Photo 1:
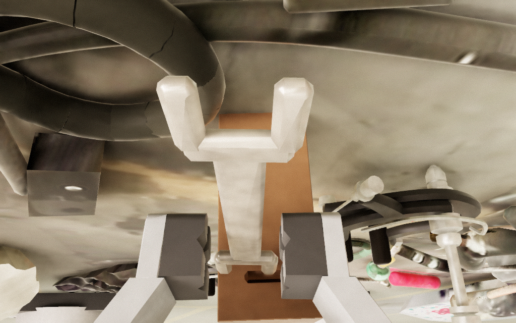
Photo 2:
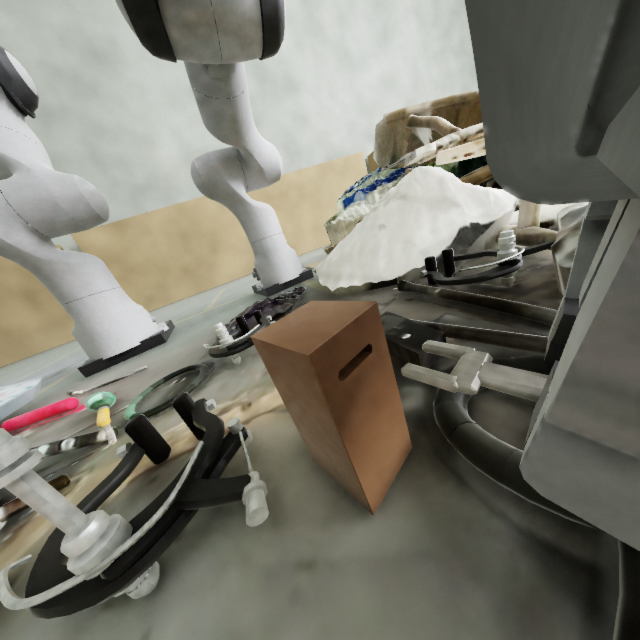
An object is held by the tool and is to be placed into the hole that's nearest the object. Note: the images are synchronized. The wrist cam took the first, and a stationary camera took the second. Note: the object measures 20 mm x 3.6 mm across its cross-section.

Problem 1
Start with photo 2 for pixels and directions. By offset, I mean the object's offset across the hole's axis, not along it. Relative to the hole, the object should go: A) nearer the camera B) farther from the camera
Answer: A

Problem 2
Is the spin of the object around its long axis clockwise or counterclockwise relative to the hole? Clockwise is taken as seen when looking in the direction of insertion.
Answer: clockwise

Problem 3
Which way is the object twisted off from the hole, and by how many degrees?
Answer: Clockwise, 3°

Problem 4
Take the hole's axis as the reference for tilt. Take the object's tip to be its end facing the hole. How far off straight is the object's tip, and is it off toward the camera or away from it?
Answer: 2°, toward the camera

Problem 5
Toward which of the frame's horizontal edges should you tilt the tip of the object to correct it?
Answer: Toward the bottom edge

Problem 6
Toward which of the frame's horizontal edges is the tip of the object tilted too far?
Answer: Toward the top edge
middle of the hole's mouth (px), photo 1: [271, 276]
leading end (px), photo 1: [246, 269]
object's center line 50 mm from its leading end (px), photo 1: [243, 220]
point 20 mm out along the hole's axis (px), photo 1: [273, 266]
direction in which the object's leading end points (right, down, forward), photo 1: [-0.01, 0.47, 0.88]
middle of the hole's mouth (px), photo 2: [356, 361]
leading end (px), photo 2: [413, 356]
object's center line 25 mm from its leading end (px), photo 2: [512, 380]
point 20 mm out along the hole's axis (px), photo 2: [407, 375]
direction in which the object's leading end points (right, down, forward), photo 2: [-0.66, -0.12, 0.74]
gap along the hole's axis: 17.9 mm
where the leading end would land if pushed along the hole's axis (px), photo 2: [370, 347]
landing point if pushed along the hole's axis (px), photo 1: [247, 278]
